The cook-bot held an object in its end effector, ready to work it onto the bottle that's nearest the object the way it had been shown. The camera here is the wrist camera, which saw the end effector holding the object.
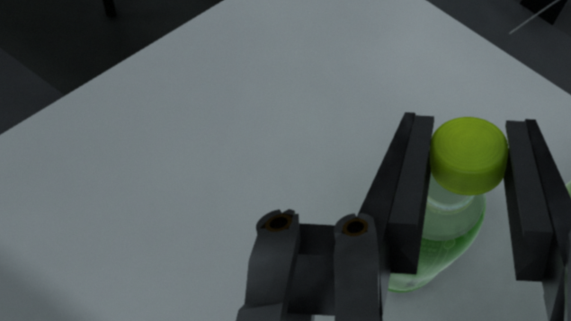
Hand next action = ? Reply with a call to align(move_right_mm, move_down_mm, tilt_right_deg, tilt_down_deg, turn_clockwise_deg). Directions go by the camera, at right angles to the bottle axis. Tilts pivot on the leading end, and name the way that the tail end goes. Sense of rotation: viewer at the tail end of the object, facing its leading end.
align(-2.1, -4.6, 13, 14, 0)
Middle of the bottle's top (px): (453, 167)
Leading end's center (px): (467, 164)
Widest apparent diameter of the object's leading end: 76 px
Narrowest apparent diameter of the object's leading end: 59 px
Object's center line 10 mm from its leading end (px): (469, 147)
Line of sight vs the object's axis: 39.4°
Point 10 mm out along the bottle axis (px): (459, 157)
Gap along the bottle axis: 14.3 mm
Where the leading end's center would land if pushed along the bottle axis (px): (458, 177)
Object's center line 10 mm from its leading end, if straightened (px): (475, 153)
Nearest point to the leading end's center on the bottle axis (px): (462, 153)
